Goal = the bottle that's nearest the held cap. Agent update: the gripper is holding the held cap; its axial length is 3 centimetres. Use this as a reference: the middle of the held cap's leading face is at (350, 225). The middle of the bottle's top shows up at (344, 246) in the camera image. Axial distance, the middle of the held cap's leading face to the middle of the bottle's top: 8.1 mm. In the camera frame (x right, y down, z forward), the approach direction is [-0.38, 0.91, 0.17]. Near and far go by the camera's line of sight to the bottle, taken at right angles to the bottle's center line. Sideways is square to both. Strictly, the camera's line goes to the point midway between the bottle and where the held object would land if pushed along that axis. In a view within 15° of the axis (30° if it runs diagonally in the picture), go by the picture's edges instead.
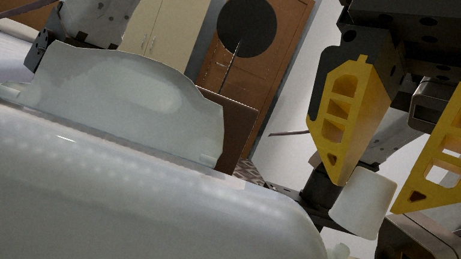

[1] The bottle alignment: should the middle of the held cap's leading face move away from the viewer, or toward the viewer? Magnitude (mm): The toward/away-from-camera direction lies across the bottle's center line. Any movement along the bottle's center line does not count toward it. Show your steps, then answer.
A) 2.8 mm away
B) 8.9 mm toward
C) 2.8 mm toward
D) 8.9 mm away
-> Lower end at (350, 225), bottle at (344, 246)
Gap along the axis ≈ 8.1 mm
Pushed straight on, it lands at (343, 238)
Its miss has a component of 5.9 px away from the viewer
Scale that way ≈ 0.66 px/mm
Offset = 5.9 / 0.66 = 8.9 mm
Answer: B

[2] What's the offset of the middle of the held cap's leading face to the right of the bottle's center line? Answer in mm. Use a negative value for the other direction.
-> -1.9

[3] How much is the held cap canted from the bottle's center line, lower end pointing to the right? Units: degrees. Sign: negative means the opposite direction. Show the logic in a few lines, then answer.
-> Lower end at (350, 225)
30 mm back along its center line: (376, 174)
If it were straight, that would be at (378, 175)
The difference has a component of 1.6 px to the left
At about 2.28 px/mm, that's 1.6 / 2.28 = 0.7 mm
Its top leans asin(0.7 / 30) = 1° that way, so its lower end points to the right
Answer: +1

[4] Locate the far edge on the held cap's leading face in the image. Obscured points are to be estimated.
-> (353, 221)

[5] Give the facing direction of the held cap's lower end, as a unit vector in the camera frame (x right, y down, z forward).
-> [-0.39, 0.91, 0.11]

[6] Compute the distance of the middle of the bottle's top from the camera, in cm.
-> 15.3 cm
